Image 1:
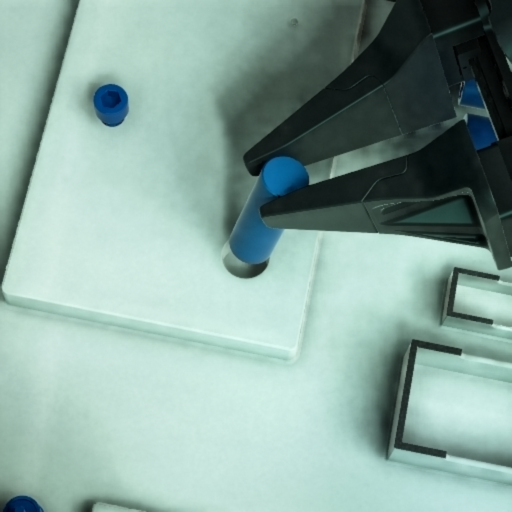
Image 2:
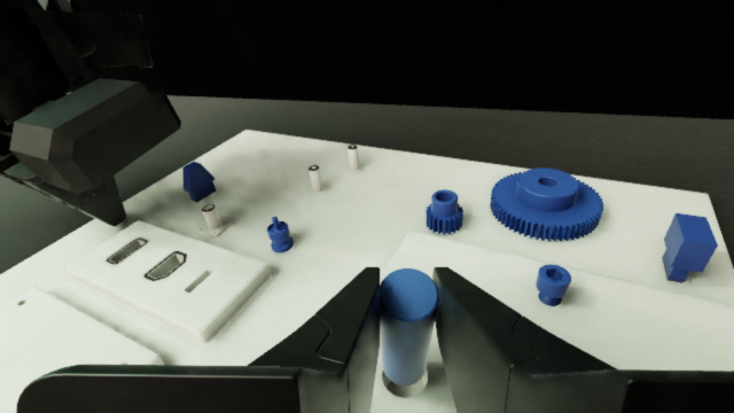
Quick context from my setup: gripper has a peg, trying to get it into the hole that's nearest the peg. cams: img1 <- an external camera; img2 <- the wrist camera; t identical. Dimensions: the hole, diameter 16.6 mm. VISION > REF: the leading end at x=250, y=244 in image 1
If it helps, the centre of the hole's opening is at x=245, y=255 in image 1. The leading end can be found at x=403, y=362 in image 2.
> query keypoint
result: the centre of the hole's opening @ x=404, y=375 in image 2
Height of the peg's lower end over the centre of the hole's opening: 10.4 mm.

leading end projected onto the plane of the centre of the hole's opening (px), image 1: x=249, y=254
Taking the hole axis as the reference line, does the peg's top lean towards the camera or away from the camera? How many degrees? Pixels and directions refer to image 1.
away, 7°
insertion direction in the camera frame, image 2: [0.10, 0.81, 0.57]
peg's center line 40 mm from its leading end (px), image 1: x=278, y=190
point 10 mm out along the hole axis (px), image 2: x=403, y=359
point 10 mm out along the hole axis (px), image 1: x=246, y=245
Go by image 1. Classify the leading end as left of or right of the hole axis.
right
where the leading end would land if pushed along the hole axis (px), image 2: x=405, y=378
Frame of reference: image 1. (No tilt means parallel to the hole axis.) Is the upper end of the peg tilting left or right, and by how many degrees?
Right, 10 degrees
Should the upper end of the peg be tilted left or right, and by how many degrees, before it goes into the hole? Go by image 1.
Left, 10 degrees
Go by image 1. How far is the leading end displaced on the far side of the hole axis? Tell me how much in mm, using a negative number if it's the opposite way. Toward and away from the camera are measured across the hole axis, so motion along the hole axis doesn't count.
0.6
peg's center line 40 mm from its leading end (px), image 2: x=407, y=309
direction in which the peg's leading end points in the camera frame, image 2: [0.05, 0.68, 0.73]
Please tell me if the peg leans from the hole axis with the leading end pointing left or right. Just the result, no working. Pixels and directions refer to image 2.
left
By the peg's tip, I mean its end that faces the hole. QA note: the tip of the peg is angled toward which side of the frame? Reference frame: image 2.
Left
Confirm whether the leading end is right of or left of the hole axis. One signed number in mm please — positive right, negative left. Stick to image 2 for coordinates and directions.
0.0
